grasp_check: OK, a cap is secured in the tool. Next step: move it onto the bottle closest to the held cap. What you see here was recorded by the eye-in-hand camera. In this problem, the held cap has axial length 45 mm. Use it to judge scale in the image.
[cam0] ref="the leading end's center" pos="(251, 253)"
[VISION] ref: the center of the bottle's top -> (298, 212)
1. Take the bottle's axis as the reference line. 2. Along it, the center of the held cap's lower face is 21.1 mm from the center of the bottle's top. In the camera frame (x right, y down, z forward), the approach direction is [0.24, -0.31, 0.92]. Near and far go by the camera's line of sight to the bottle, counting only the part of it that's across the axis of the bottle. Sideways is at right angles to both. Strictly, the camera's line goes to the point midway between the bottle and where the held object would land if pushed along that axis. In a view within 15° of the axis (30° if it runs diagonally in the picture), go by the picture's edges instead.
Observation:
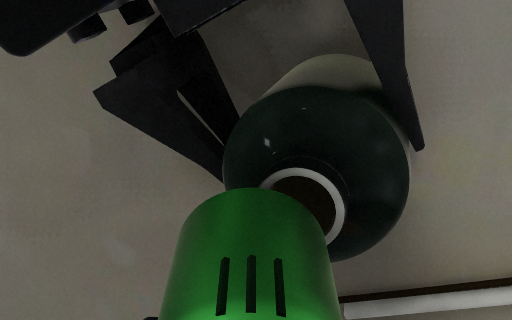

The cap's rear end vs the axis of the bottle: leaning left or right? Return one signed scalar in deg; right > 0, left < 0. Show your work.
Leading end at (251, 253)
20 mm back along its center line: (250, 306)
If it were straight, that would be at (227, 298)
The difference has a component of 24.3 px right
At about 4.76 px/mm, that's 24.3 / 4.76 = 5.1 mm
Its rear end leans asin(5.1 / 20) = 15° that way, so its leading end points left
Answer: 15
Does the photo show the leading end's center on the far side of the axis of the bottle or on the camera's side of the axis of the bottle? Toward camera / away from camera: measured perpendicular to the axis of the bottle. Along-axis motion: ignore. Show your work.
Leading end at (251, 253), bottle at (298, 212)
Gap along the axis ≈ 21.1 mm
Pushed straight on, it lands at (270, 218)
Its miss has a component of 17.4 px away from the camera
Scale that way ≈ 3.23 px/mm
Offset = 17.4 / 3.23 = 5.4 mm
Answer: far side
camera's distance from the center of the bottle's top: 15.1 cm
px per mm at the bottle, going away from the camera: 3.3
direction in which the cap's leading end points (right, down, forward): [0.00, -0.40, 0.91]
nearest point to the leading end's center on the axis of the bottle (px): (282, 247)
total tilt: 15 degrees
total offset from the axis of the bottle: 8.2 mm
